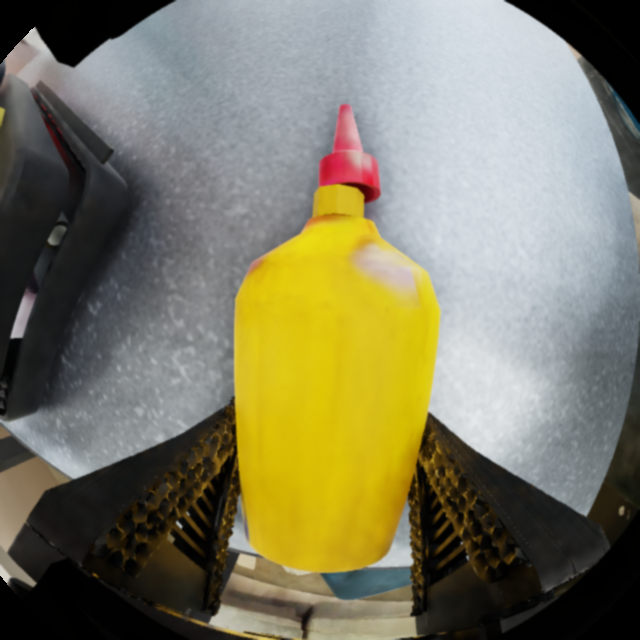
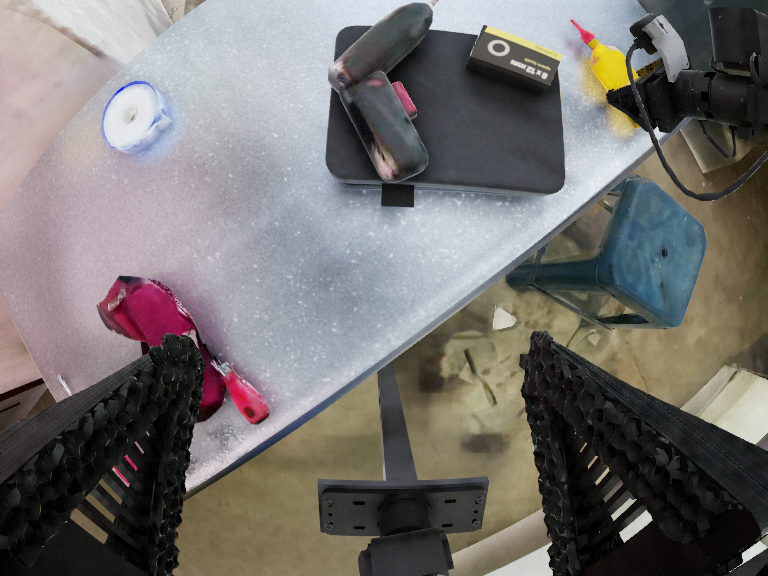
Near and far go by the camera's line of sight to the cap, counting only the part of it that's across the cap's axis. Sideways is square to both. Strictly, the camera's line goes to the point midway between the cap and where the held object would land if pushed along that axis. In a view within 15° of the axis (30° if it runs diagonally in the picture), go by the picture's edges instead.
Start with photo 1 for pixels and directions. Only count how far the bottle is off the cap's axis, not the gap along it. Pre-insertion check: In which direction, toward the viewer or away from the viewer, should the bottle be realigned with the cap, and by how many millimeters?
Away from the viewer, 3.1 mm

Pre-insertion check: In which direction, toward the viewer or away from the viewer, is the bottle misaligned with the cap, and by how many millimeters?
Toward the viewer, 3.1 mm

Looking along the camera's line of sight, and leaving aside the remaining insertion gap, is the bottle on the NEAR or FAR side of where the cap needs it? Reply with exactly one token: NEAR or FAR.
NEAR

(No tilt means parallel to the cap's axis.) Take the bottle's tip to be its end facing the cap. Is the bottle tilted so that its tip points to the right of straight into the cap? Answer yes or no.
yes

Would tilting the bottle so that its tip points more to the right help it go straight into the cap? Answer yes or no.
no

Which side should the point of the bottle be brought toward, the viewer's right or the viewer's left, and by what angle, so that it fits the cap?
The viewer's left, 3°

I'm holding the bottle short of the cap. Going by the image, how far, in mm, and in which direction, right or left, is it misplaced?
3.4 mm, left

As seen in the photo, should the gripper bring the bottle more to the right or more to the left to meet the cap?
It should bring it more to the right.

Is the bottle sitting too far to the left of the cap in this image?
Yes
